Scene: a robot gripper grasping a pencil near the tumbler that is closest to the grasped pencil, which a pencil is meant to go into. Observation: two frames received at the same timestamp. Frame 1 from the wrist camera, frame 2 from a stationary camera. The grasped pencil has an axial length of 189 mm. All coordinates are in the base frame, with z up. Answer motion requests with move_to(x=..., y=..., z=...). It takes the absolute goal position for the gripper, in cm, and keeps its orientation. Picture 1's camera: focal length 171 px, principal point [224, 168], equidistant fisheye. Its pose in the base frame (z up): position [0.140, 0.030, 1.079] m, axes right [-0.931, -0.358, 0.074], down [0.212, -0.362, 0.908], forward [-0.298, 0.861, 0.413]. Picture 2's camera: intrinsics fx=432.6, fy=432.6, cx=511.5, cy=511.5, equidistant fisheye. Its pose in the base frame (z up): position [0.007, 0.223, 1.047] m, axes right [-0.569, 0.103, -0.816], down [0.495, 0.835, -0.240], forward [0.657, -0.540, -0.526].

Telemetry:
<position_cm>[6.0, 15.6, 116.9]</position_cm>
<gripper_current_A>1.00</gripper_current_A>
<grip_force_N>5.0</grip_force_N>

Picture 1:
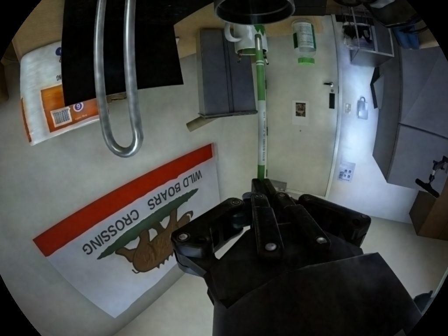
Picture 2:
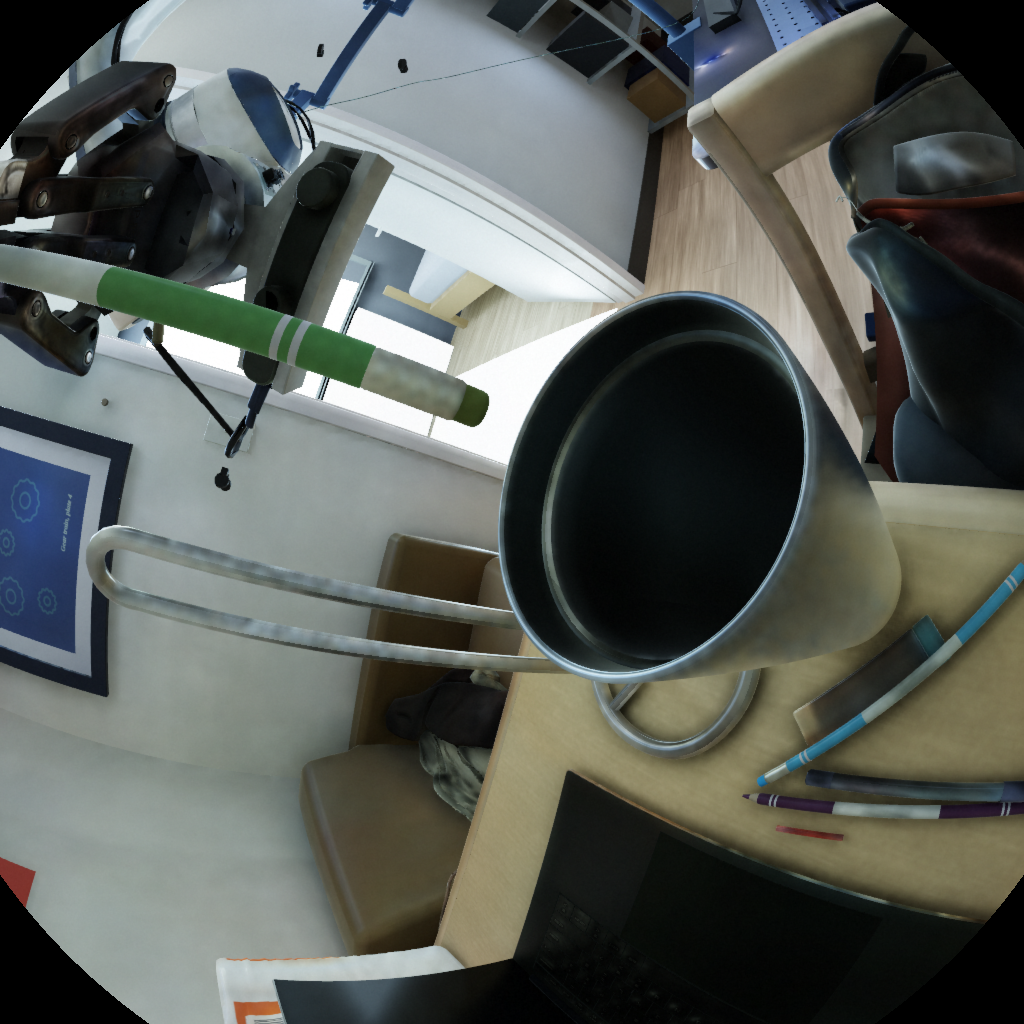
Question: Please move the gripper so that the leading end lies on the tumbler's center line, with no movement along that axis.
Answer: move_to(x=5.9, y=15.7, z=116.9)
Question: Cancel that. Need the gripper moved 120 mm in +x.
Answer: move_to(x=18.0, y=15.6, z=116.9)
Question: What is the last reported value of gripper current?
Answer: 1.00 A
